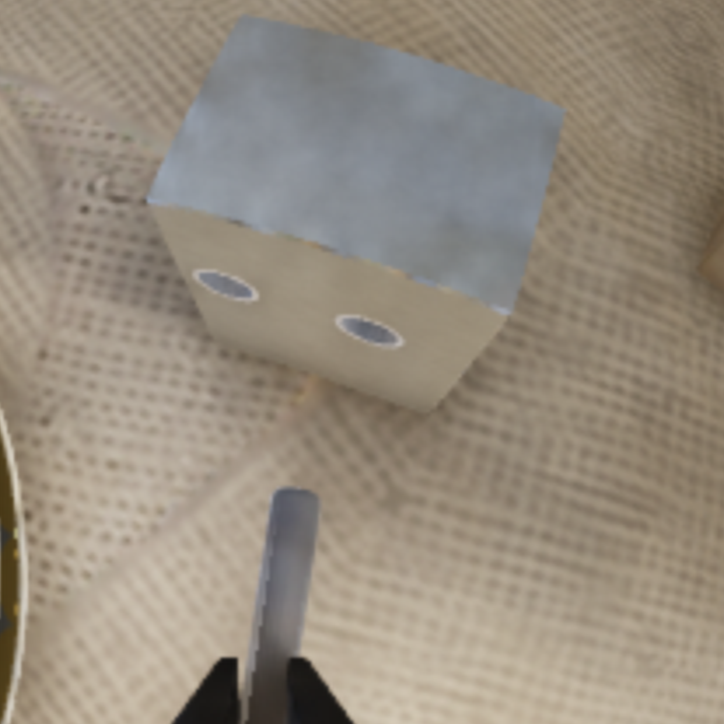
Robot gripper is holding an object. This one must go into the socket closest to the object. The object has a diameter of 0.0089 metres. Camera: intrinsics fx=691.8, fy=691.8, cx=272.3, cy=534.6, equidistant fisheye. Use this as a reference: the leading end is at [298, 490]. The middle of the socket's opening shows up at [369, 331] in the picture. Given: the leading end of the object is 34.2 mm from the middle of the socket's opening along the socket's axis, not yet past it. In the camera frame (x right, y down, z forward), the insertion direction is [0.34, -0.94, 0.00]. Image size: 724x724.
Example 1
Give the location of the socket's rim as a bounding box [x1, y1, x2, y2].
[340, 317, 398, 345]

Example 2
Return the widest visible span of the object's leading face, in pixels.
50 px

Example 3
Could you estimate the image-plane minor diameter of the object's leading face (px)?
9 px

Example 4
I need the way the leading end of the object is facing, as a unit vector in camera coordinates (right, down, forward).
[0.15, -0.98, 0.11]

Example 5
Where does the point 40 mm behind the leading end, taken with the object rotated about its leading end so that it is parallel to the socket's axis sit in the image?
[221, 702]

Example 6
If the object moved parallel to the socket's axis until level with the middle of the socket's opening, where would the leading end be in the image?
[361, 315]

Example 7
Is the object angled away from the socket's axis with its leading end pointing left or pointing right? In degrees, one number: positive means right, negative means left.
-11

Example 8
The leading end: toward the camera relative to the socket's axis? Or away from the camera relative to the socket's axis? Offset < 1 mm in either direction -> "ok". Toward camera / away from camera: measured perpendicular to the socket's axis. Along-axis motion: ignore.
toward

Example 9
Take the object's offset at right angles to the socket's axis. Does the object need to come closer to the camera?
No.

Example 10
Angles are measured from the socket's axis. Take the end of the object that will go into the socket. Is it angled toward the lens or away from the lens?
Away from the lens

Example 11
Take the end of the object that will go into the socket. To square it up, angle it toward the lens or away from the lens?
Toward the lens
